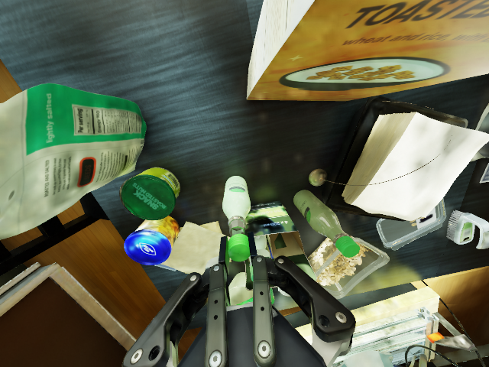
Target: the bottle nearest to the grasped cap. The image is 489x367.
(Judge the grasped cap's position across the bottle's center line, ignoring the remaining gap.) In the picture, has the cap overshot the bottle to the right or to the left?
It has overshot to the right.
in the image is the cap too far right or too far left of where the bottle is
too far right
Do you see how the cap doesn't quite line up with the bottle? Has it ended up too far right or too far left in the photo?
It's ended up too far right.
